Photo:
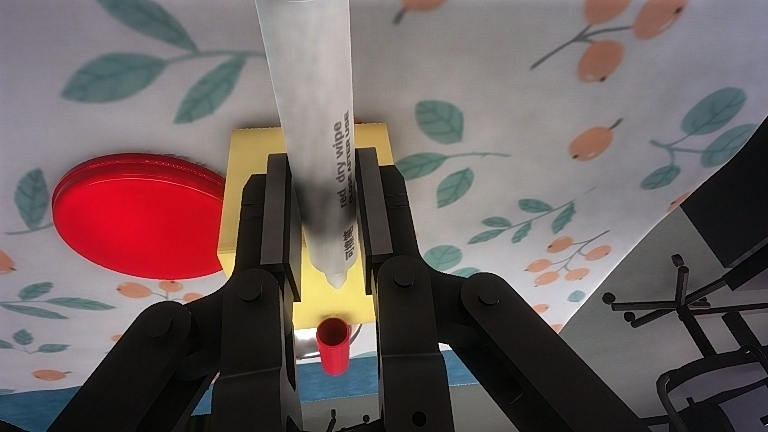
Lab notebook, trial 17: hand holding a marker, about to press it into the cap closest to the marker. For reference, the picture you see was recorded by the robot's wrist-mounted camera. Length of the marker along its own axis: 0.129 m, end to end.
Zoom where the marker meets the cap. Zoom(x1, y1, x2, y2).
zoom(280, 210, 440, 370)
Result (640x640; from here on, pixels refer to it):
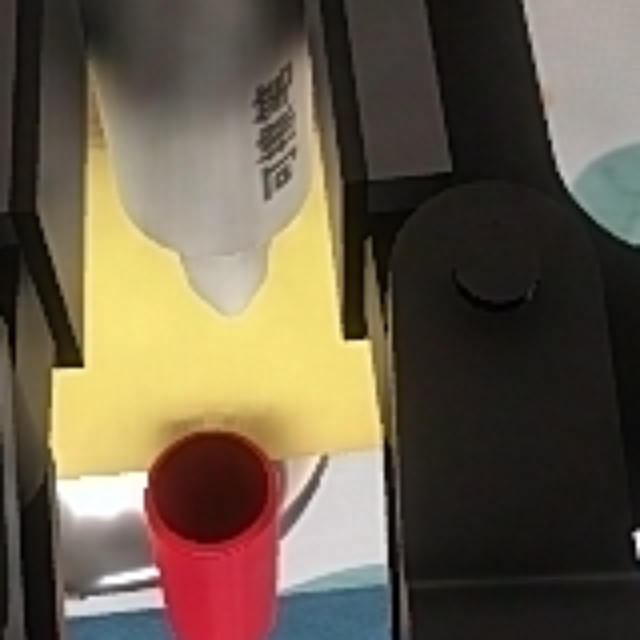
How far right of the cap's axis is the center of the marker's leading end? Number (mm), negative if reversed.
3.7
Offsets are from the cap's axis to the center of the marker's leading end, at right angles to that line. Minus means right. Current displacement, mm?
-3.7 mm
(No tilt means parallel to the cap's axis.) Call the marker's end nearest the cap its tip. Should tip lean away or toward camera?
toward
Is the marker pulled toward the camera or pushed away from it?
pushed
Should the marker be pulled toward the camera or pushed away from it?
pulled
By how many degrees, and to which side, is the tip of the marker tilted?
2° to the right
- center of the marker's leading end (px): (231, 305)
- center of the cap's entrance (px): (211, 488)
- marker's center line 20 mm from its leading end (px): (219, 205)
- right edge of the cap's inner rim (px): (269, 481)
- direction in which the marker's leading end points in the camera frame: [-0.03, 0.59, 0.81]
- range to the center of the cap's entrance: 20.7 cm
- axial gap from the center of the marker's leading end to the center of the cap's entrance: 34.2 mm
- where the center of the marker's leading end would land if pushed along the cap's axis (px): (240, 453)
